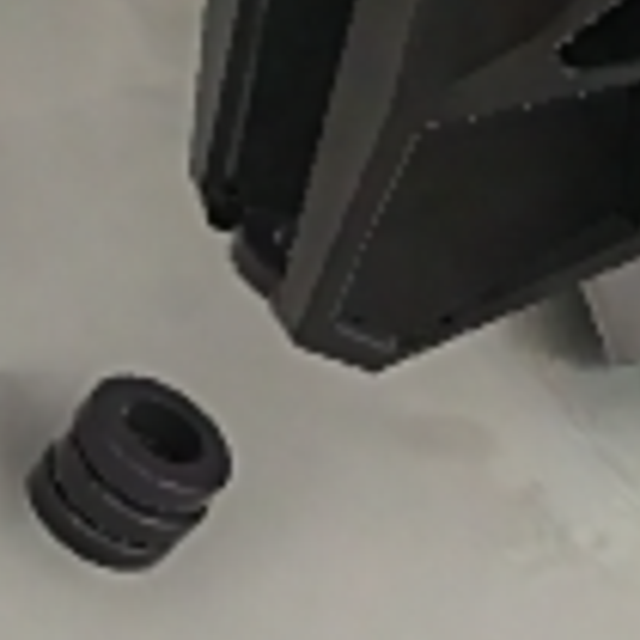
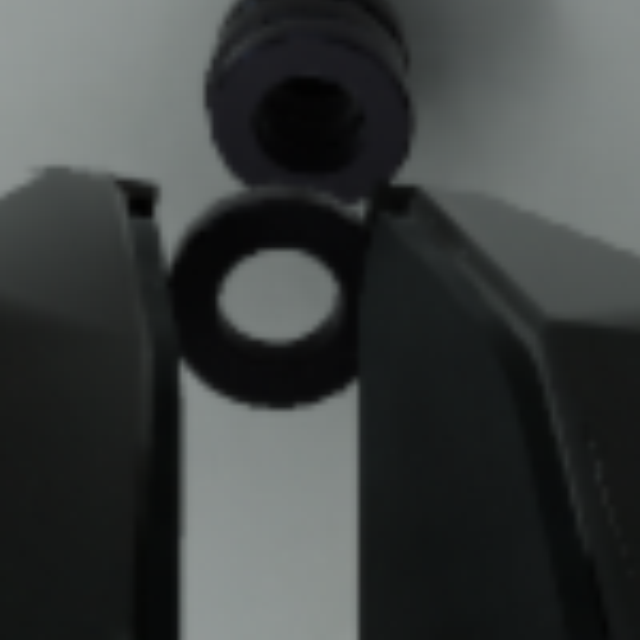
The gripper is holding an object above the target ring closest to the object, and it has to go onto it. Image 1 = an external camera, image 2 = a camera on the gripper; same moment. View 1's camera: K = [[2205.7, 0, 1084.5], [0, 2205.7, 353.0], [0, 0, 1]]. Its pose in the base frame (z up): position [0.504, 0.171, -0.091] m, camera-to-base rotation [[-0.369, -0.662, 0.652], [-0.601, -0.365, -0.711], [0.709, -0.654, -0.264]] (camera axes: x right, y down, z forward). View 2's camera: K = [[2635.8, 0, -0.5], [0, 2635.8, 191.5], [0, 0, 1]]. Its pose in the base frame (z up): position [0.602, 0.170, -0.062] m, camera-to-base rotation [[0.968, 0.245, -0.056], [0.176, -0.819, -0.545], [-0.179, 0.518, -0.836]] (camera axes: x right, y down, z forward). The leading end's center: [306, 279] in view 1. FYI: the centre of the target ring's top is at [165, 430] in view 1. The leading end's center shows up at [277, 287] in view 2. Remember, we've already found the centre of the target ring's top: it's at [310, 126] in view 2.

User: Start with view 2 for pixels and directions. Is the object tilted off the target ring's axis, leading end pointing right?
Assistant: No
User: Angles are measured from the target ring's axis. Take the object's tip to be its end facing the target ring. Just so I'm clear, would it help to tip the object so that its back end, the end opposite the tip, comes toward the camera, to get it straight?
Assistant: No
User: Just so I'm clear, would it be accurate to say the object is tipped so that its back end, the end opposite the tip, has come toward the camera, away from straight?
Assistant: Yes
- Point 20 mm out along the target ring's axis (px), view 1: [372, 208]
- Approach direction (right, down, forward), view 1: [-0.71, 0.65, 0.26]
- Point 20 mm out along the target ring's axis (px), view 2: [270, 375]
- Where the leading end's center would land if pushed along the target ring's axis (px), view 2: [304, 121]
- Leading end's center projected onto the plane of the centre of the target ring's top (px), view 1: [163, 433]
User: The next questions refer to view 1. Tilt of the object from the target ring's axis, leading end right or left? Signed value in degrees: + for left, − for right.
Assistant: -13
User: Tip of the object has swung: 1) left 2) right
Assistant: 2
